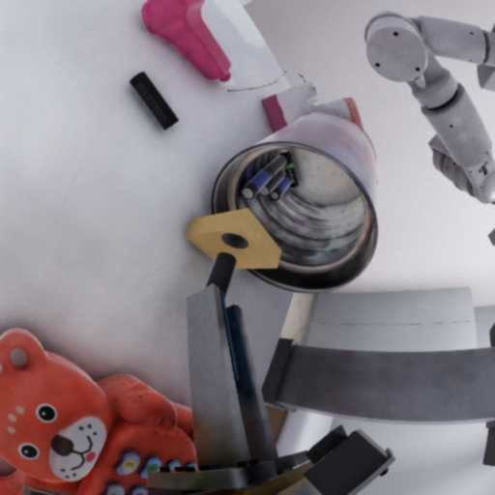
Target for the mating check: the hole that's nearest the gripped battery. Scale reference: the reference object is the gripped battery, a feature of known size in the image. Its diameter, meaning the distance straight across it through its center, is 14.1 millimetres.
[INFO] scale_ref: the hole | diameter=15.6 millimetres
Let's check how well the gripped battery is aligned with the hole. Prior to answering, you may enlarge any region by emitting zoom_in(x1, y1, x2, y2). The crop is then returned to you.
zoom_in(170, 220, 270, 320)
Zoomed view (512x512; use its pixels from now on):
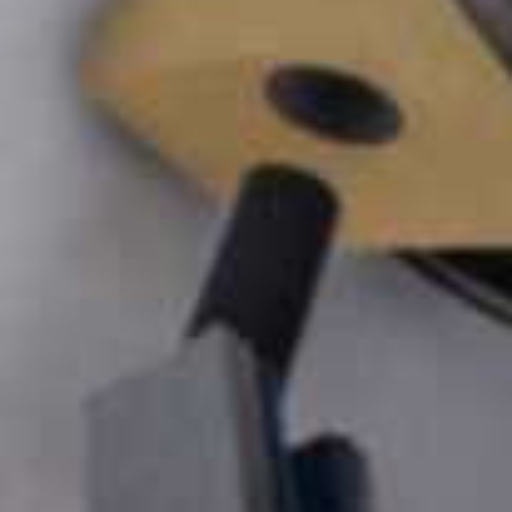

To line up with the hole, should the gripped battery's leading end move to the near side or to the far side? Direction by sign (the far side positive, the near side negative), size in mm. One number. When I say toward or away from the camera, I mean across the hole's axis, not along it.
-8

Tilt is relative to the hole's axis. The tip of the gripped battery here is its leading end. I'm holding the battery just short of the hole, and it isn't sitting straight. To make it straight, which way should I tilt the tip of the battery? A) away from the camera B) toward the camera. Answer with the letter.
B

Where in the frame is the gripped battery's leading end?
(293, 186)

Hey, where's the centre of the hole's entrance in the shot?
(333, 107)

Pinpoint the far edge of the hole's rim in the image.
(323, 133)

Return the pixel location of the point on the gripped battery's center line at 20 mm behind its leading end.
(248, 316)

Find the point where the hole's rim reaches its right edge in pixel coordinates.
(390, 126)

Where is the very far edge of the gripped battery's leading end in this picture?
(284, 212)

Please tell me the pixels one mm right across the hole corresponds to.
7.8

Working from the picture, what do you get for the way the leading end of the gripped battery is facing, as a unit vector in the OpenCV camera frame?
[0.23, -0.77, 0.59]

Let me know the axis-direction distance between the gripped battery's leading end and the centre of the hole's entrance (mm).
9 mm

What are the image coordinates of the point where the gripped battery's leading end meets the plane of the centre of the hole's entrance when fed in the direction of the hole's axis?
(313, 128)

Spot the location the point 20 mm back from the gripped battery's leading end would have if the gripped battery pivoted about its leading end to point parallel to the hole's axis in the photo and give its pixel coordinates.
(246, 324)
